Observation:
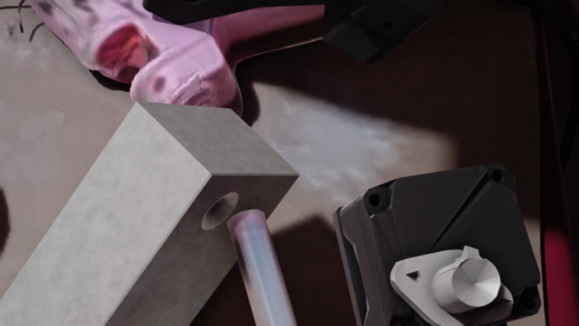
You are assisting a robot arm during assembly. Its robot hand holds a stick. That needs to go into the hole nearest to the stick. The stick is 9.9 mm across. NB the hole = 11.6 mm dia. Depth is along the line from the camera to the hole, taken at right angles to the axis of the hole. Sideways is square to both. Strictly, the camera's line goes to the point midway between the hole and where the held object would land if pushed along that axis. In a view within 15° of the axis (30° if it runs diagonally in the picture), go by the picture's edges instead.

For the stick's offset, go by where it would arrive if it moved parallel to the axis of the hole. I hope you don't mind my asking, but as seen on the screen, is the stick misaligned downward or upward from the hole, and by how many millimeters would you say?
Upward, 3.2 mm

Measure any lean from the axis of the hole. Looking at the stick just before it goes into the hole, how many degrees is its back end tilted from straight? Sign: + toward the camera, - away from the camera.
+7°

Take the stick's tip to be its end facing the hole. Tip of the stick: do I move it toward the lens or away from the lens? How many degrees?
Toward the lens, 7°

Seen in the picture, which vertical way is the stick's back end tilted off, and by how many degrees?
Down, 26°

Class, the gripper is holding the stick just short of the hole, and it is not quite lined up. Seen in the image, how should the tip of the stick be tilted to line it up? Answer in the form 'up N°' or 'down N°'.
down 26°

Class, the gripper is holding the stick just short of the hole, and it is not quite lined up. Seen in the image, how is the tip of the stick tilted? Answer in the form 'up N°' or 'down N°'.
up 26°

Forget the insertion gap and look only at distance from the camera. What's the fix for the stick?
Move it toward the camera.

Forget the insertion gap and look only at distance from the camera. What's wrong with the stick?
Too far from the camera.
